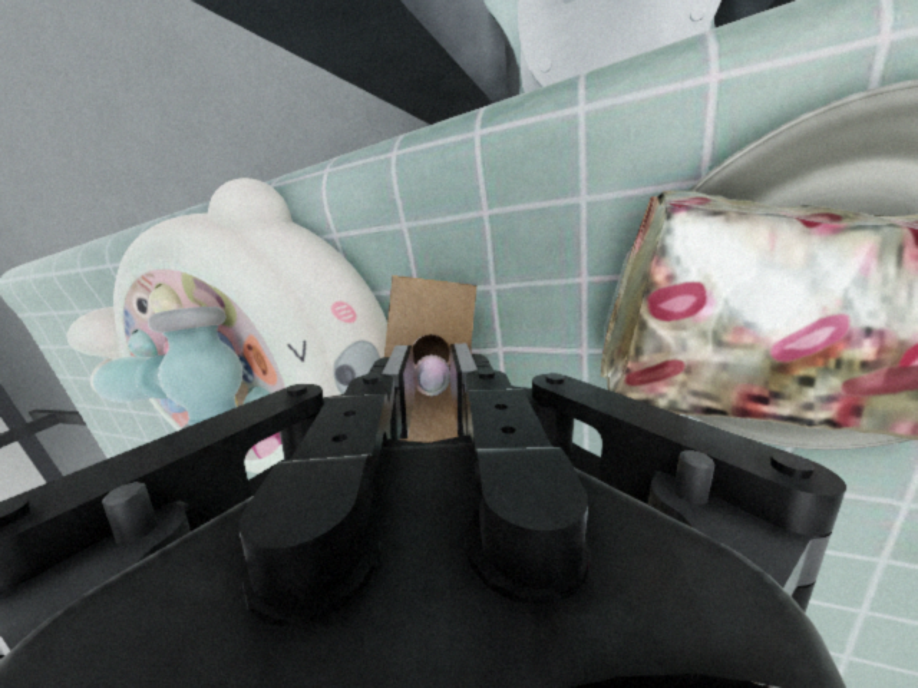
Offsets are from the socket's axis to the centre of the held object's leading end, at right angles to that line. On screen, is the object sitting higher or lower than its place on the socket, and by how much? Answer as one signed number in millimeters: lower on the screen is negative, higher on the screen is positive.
-7.8 mm
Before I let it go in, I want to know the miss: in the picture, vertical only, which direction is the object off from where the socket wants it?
Down
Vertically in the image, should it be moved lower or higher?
Higher
